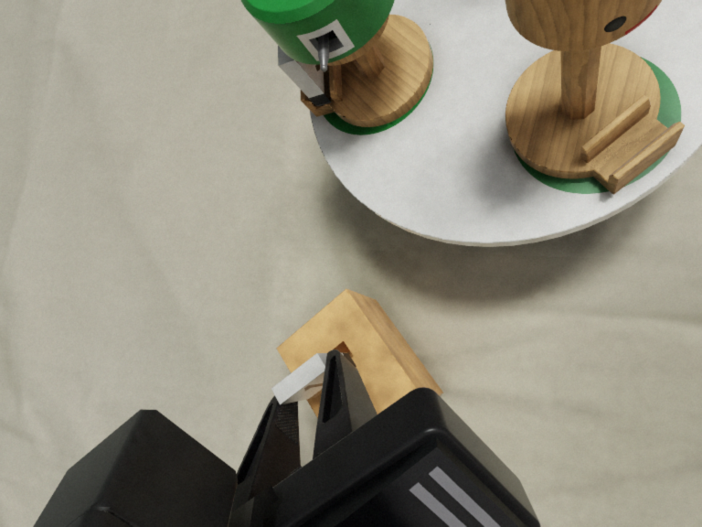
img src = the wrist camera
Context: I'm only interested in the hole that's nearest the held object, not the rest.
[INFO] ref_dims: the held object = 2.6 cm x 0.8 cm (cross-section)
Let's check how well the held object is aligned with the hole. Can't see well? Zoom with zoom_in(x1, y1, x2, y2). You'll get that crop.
zoom_in(260, 290, 400, 430)
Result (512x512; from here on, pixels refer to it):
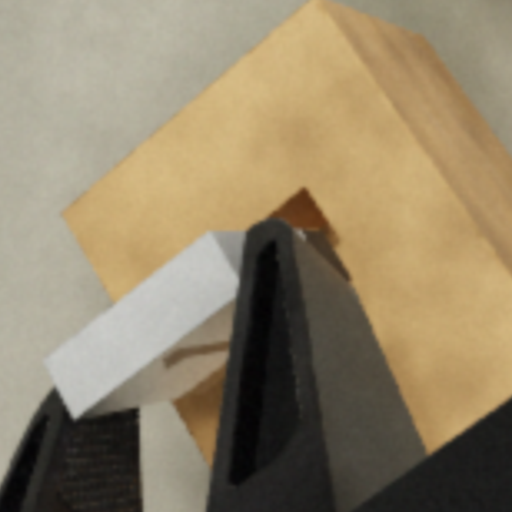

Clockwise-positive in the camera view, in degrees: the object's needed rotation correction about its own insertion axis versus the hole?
-2°

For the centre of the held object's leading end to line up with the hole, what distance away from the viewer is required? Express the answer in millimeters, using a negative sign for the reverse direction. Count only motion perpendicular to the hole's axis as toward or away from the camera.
8.2

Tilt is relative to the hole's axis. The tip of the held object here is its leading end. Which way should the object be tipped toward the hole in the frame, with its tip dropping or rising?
dropping

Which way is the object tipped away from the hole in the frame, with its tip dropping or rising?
rising

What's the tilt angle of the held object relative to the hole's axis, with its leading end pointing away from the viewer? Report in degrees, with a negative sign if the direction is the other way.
1

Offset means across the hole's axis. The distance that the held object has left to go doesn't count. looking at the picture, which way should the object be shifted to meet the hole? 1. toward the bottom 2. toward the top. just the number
2
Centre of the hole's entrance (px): (249, 274)
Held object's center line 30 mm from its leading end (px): (161, 323)
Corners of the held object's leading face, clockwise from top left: (178, 341), (326, 229), (357, 279), (207, 391)
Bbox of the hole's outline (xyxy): [160, 185, 341, 362]
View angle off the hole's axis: 26°
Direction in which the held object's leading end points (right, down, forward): [0.37, 0.16, 0.91]
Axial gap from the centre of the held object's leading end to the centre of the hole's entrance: 11.7 mm
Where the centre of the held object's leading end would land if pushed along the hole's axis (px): (303, 310)
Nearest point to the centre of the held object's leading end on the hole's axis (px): (211, 273)
